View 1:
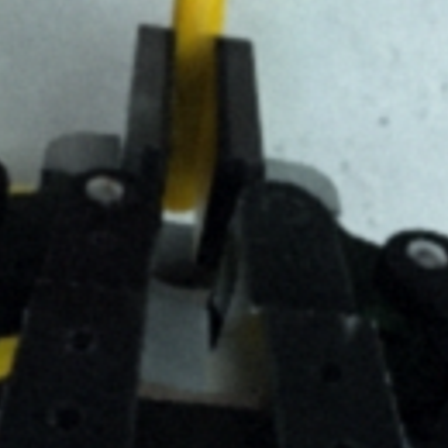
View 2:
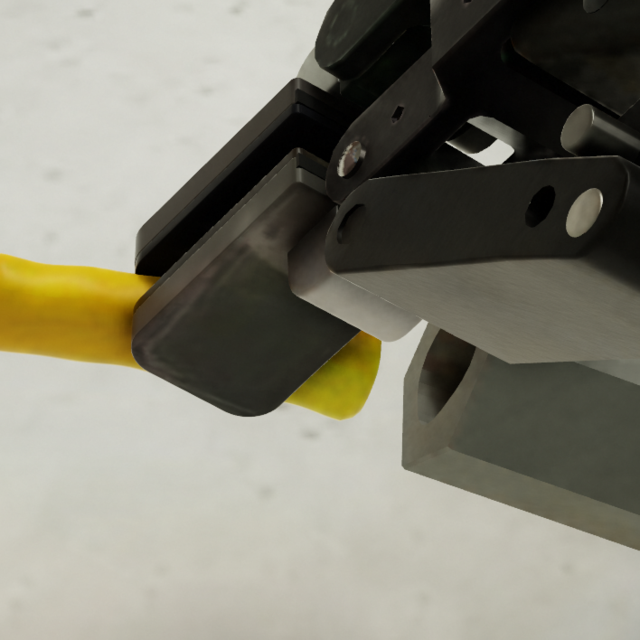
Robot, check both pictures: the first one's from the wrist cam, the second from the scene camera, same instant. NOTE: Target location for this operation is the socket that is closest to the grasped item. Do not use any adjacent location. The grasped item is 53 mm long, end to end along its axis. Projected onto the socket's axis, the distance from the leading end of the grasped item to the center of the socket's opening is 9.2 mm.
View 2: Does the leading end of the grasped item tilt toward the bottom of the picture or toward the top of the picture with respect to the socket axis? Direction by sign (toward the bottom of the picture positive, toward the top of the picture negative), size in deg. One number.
-8
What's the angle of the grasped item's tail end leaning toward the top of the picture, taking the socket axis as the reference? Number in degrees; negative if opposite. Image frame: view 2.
-8
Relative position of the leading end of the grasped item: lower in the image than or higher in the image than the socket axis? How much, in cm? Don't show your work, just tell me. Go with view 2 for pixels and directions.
Lower, 0.5 cm
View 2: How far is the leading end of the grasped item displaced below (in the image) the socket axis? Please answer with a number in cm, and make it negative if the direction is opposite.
0.5
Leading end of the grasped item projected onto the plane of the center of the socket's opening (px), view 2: (439,396)
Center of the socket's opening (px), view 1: (183,259)
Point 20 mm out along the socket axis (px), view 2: (307,306)
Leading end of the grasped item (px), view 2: (374,373)
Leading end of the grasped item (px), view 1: (167,205)
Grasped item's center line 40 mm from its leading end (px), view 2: (67,314)
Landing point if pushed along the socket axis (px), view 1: (158,248)
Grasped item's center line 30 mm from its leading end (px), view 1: (192,44)
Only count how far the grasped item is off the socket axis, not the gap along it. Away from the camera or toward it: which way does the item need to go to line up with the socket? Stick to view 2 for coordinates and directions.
away
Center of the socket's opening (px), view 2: (449,357)
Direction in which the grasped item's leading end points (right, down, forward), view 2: [0.96, 0.19, 0.20]
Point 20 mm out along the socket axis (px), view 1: (204,163)
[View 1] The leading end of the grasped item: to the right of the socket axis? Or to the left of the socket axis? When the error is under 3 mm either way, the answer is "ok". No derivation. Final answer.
Left
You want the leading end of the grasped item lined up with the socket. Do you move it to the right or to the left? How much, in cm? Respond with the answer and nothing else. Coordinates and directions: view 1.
Right, 0.5 cm
